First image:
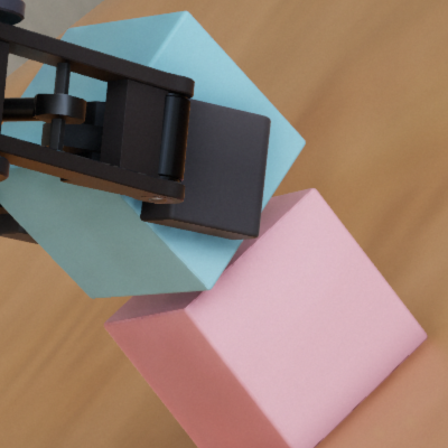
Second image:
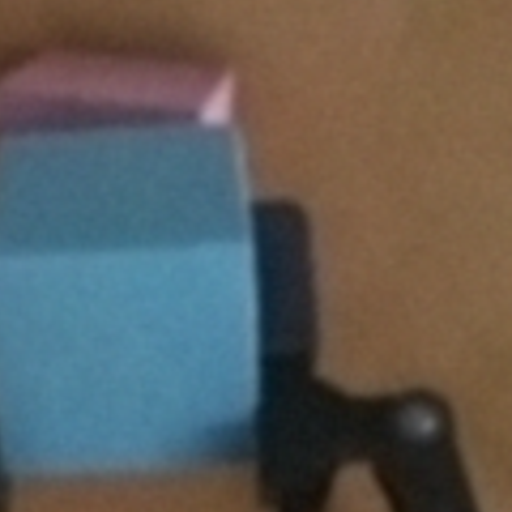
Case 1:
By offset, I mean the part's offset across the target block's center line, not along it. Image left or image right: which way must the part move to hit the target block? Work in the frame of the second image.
Image left
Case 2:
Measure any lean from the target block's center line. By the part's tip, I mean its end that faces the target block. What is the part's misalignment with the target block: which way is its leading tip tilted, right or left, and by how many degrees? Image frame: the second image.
Left, 10 degrees
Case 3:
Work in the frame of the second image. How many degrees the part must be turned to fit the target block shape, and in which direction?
7° clockwise
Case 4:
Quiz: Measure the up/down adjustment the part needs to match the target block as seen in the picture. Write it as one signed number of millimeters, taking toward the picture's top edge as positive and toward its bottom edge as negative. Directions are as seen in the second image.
+1 mm
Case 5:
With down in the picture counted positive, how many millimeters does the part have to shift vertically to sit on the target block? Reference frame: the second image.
-1 mm
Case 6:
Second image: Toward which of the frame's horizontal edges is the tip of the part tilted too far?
Toward the top edge
